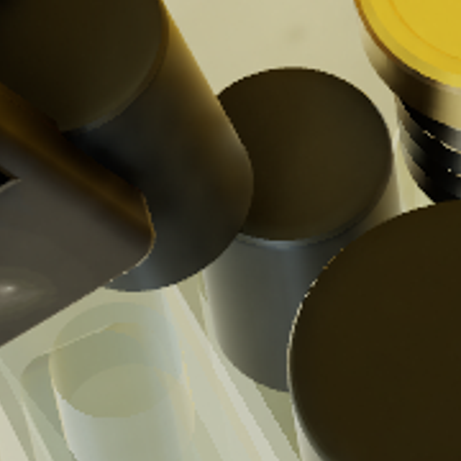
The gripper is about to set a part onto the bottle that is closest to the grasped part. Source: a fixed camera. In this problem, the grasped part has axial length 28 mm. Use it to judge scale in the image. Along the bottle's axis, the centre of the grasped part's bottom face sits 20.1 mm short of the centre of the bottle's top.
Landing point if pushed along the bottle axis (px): [173, 312]
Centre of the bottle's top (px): [116, 360]
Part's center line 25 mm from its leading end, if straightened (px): [120, 48]
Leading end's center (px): [150, 198]
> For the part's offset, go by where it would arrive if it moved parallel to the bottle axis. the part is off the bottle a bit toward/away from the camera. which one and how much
away, 3.8 mm
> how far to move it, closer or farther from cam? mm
closer, 3.8 mm
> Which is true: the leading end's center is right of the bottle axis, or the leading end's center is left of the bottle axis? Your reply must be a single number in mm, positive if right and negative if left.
+6.0
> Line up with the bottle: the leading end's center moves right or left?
Left
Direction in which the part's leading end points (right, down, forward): [0.29, 0.50, 0.82]
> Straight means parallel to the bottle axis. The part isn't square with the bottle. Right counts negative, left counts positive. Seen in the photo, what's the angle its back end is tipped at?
11°
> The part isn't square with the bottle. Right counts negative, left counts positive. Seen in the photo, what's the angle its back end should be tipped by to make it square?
-11°
